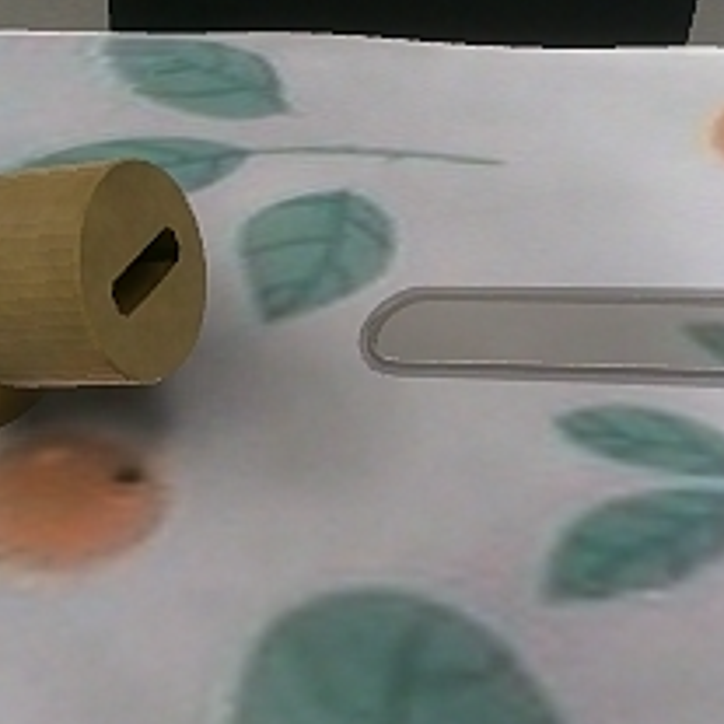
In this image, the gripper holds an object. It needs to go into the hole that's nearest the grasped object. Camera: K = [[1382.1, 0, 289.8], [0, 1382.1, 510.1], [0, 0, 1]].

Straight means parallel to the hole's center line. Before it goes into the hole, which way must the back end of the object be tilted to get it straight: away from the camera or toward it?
The back end must be tilted 2.4° toward the camera.
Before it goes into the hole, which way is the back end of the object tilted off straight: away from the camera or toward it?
The back end is tilted 2.4° away from the camera.
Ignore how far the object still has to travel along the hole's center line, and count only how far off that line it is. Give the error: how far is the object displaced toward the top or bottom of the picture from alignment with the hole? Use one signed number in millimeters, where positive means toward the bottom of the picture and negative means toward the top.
+6.5 mm
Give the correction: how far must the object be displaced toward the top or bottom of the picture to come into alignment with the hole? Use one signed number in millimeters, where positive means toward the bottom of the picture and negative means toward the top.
-6.5 mm
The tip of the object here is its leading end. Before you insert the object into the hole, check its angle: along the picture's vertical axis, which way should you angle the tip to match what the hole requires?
Down
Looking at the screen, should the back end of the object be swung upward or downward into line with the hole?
upward
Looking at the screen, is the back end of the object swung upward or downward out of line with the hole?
downward
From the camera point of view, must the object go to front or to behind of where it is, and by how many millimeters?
To behind, 5.3 mm
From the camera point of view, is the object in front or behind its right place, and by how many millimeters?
In front, 5.3 mm
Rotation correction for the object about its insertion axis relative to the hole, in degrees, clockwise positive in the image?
+12.1
